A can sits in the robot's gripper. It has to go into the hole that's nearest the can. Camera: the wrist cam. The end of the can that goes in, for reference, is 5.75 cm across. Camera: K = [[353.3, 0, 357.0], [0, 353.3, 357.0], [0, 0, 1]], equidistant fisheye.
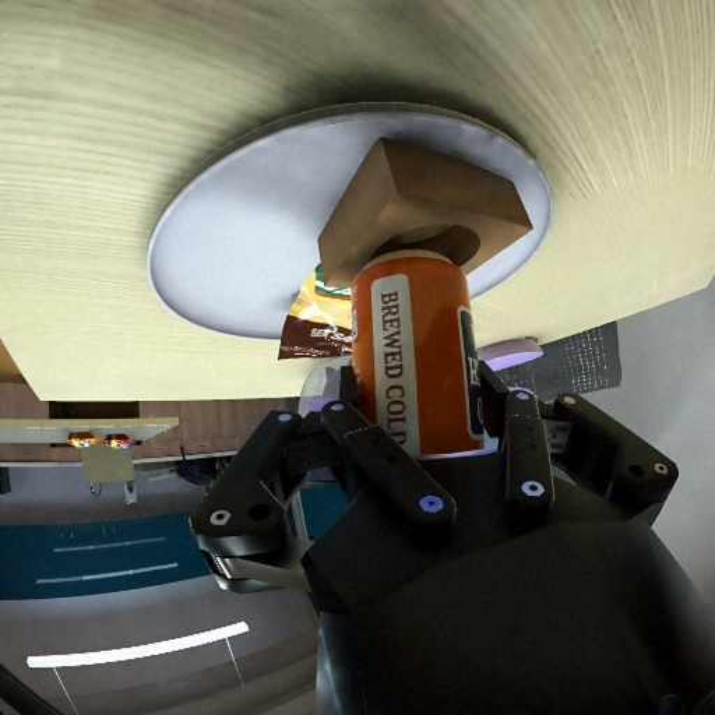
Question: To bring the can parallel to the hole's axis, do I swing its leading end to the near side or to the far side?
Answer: near side

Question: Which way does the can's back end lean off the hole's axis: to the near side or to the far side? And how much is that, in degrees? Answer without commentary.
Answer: near side, 3°

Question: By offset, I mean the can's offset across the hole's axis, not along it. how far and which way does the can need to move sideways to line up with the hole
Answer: 11 mm right

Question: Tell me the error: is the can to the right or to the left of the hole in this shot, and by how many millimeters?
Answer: To the left, 11 millimeters

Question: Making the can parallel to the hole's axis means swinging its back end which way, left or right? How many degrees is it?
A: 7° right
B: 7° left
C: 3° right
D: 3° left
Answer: A

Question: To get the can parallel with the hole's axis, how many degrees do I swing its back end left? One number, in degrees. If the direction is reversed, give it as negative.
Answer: -7
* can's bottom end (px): (407, 272)
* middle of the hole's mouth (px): (425, 256)
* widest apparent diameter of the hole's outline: 114 px
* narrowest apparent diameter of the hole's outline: 52 px
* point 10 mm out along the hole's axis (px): (430, 273)
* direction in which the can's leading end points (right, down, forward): [-0.03, -0.97, 0.24]
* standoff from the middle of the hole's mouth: 0.6 cm
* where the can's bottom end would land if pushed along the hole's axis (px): (405, 261)
